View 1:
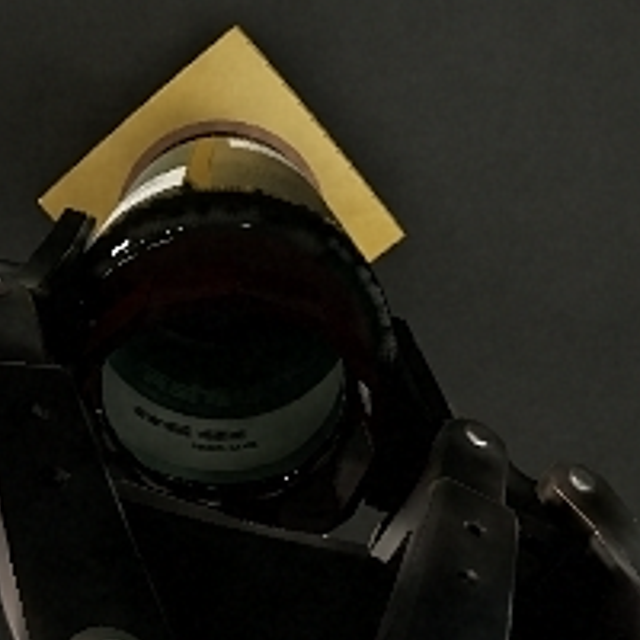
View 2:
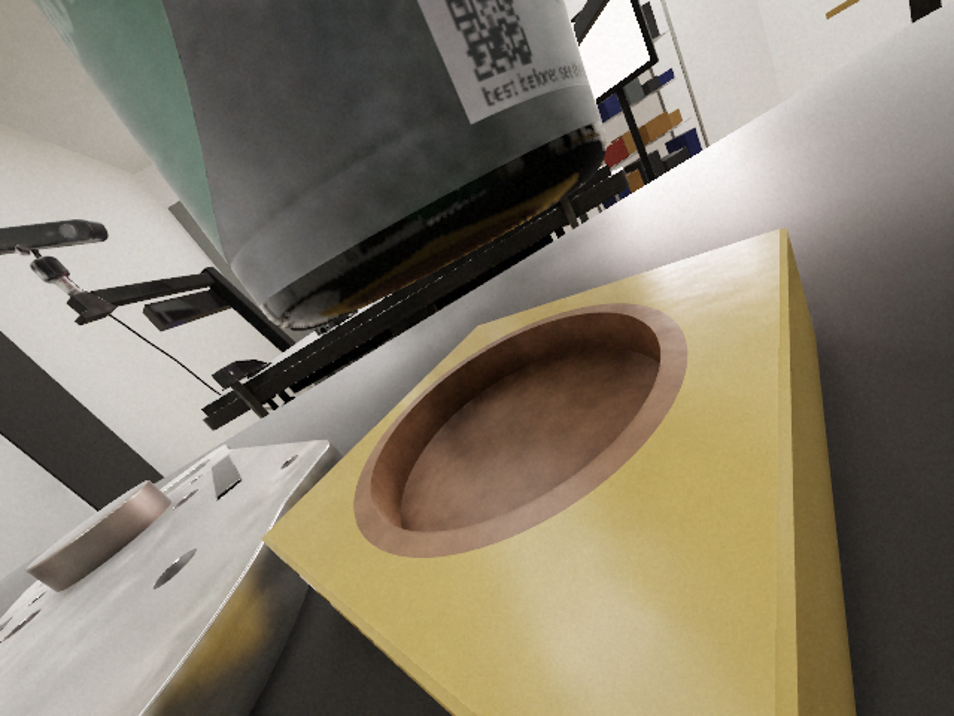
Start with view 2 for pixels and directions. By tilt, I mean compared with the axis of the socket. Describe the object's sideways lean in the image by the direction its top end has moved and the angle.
Right, 4°

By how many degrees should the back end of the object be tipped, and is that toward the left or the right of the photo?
4°, toward the left.

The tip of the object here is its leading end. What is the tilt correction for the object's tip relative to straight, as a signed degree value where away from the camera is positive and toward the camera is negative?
-2°

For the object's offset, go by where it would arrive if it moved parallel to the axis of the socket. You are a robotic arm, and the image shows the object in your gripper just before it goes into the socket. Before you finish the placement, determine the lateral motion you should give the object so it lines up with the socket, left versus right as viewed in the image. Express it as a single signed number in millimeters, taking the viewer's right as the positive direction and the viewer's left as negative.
-5.8 mm

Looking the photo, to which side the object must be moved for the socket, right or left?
Left

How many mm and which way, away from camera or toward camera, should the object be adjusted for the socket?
1.2 mm away from the camera.

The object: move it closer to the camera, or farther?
Farther

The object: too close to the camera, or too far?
Too close
